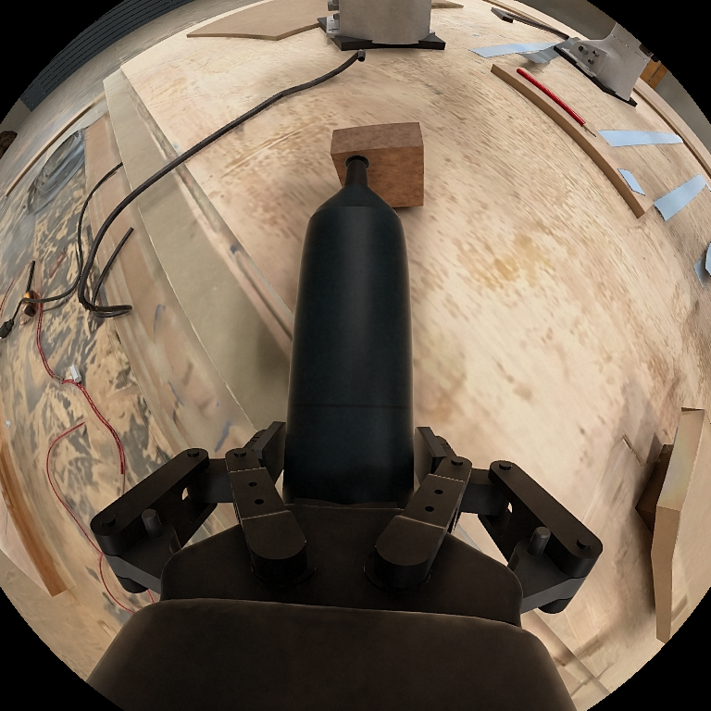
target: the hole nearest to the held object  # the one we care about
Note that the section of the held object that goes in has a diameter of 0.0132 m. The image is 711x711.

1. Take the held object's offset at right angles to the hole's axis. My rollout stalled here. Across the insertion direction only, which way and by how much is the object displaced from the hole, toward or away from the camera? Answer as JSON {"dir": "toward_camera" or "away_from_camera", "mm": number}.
{"dir": "toward_camera", "mm": 2}

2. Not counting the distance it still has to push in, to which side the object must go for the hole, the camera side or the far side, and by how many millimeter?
To the far side, 2 mm.

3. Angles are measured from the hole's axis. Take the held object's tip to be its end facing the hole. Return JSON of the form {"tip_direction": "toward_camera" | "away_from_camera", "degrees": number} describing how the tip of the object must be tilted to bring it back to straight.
{"tip_direction": "toward_camera", "degrees": 4}
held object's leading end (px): [356, 165]
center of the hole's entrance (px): [357, 163]
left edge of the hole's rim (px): [345, 163]
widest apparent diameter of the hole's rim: 24 px
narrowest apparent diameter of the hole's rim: 16 px
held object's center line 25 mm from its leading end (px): [356, 191]
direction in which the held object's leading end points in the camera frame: [0.02, -0.97, 0.24]
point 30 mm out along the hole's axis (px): [356, 197]
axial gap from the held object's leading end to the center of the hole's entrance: 3 mm
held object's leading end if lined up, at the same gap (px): [357, 167]
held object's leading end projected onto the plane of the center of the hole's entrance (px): [356, 162]
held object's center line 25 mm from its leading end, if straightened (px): [355, 193]
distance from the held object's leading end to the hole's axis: 2 mm
